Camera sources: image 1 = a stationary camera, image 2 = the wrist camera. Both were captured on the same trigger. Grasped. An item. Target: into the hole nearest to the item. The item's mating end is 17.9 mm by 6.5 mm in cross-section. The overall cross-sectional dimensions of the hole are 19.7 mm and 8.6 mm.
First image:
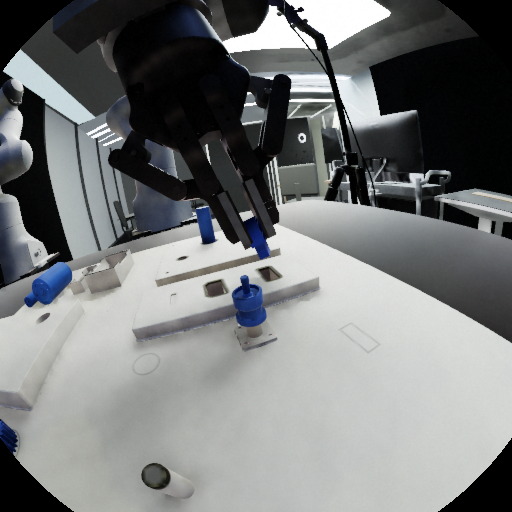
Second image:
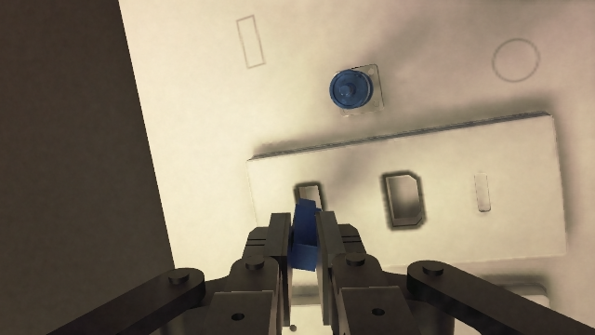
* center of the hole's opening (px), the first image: (268, 273)
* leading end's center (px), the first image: (265, 254)
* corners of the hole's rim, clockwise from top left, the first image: (257, 269), (269, 266), (279, 277), (267, 280)
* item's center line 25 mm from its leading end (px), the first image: (249, 219)
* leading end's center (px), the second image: (303, 220)
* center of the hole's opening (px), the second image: (311, 210)
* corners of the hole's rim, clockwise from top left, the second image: (297, 188), (318, 185), (325, 232), (305, 234)
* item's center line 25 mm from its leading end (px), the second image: (304, 255)
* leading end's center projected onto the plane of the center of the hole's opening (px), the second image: (311, 211)
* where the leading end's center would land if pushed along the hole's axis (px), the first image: (268, 273)
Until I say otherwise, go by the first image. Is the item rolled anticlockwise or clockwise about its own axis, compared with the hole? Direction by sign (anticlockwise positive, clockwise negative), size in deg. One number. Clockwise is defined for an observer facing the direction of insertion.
-20
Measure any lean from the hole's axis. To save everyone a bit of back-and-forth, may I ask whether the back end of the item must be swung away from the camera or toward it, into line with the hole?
Toward
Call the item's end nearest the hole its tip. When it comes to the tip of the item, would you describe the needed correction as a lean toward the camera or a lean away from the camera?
Away
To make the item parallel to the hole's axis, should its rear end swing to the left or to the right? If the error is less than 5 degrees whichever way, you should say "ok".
right
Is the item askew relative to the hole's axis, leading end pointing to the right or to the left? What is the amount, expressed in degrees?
right, 17 degrees
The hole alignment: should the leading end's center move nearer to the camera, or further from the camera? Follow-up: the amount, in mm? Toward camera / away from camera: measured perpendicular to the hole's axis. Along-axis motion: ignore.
nearer, 0.3 mm
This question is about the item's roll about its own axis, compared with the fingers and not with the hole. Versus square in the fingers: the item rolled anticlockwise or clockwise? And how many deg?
clockwise, 11 degrees
